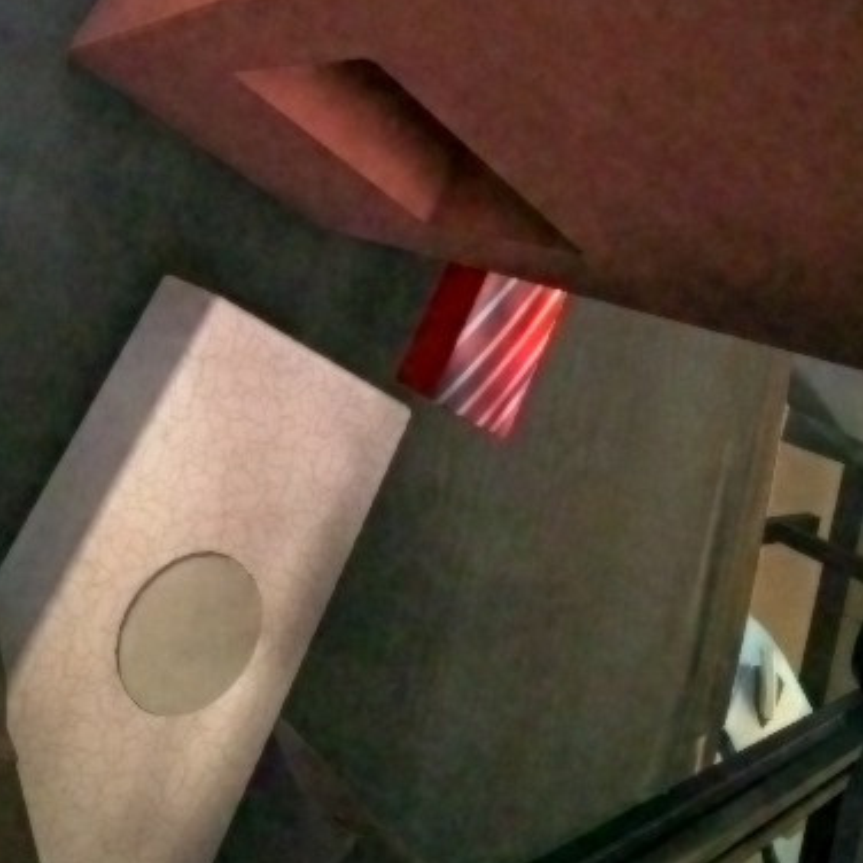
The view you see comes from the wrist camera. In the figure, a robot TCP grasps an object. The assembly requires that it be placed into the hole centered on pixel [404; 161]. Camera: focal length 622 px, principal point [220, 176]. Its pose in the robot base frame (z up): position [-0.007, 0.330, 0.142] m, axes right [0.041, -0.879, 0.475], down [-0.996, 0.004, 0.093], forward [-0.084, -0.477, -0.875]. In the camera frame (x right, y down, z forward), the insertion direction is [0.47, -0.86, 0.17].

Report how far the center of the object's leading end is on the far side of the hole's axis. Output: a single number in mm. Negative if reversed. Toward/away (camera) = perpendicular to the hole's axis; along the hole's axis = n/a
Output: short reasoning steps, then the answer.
Leading end at [285, 338], hole at [404, 161]
Gap along the axis ≈ 25.2 mm
Pushed straight in, it lands at [358, 192]
Its miss has a component of 46.1 px farther from the camera
Scale that way ≈ 1.99 px/mm
Offset = 46.1 / 1.99 = 23.2 mm
So: 23.2
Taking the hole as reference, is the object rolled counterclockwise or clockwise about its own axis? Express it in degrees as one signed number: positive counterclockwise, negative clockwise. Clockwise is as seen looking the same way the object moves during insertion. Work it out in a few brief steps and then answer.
Across its leading end, its midline runs from [187, 281] to [370, 388]
Matched to the hole, that would run from [194, 284] to [360, 383]
So it's rolled about 8° counterclockwise
So: 8
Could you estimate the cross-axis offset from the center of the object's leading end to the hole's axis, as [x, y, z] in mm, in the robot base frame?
[6.2, 10.7, 19.9]
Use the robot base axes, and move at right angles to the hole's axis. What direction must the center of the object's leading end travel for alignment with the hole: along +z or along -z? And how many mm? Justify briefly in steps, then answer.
Move right ≈ 3.6 mm, along [-0.38, -0.66, 0.65]
Move farther from the camera ≈ -23.1 mm, along [-0.32, -0.56, -0.76]
z: 3.6 × 0.65 + -23.1 × -0.76 = 19.9 mm
So: +z, 19.9 mm
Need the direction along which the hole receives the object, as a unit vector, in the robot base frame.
[0.87, -0.50, 0.00]
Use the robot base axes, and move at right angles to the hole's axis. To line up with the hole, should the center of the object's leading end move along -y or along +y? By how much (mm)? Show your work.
Move right ≈ 3.6 mm, along [-0.38, -0.66, 0.65]
Move farther from the camera ≈ -23.1 mm, along [-0.32, -0.56, -0.76]
y: 3.6 × -0.66 + -23.1 × -0.56 = 10.6 mm
So: +y, 10.6 mm
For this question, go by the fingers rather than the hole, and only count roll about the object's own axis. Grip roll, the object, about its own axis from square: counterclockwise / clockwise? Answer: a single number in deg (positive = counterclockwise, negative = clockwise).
6
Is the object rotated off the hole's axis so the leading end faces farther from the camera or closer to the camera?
farther
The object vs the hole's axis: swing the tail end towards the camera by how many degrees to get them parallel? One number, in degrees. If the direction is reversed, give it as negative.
-3
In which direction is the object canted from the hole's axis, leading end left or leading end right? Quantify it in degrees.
0°
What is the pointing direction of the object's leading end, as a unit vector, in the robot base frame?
[0.85, -0.53, -0.04]
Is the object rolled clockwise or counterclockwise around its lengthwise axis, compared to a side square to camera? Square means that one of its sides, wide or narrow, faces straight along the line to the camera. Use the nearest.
clockwise
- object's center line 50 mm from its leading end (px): [112, 680]
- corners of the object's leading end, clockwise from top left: [164, 271], [217, 293], [416, 411], [332, 369]
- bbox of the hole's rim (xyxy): [230, 57, 586, 255]
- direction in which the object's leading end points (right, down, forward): [0.48, -0.85, 0.21]
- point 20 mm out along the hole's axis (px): [329, 312]
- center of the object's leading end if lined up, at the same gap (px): [309, 353]
